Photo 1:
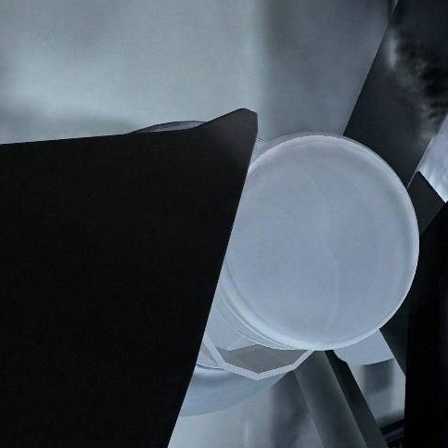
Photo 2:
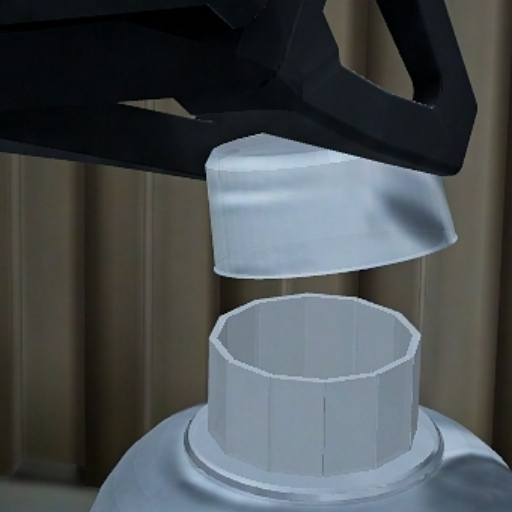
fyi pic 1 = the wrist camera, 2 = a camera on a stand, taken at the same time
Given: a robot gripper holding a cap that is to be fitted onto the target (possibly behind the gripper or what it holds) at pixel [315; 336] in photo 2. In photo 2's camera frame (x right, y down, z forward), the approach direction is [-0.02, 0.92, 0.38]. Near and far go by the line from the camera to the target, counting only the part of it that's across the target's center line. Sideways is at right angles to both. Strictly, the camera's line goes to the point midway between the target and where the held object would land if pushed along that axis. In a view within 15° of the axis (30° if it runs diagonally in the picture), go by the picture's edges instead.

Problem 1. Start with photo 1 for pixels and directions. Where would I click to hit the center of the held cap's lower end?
(299, 244)
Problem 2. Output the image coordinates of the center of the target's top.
(274, 297)
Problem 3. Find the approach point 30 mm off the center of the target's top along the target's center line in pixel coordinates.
(348, 330)
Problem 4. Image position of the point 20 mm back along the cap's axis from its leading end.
(332, 235)
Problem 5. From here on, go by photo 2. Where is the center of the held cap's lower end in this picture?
(335, 252)
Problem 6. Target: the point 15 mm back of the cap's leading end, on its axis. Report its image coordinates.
(324, 168)
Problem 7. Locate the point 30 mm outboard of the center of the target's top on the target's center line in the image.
(319, 173)
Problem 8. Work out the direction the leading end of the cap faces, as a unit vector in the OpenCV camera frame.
[0.13, 0.98, 0.15]
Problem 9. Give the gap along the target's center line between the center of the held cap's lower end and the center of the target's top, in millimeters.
10.2 mm
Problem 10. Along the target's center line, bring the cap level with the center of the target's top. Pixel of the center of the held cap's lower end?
(334, 305)
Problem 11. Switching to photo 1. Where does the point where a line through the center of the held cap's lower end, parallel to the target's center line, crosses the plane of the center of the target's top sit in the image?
(278, 239)
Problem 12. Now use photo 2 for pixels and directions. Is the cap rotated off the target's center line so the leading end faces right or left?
Right
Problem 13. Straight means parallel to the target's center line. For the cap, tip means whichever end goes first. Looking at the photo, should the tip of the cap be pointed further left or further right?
It should be pointed further left.
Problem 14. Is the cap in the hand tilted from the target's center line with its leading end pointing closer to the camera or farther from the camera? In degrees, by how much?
Closer, 14°
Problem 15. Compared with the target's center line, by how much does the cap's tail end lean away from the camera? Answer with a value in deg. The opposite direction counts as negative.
14
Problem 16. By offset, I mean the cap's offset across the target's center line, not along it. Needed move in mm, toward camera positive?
12.8 mm
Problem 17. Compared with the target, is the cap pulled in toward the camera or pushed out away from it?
Pushed out
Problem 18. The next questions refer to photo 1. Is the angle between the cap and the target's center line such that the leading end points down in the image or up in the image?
Down
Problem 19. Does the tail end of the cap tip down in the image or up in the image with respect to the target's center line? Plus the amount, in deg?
Up, 6°
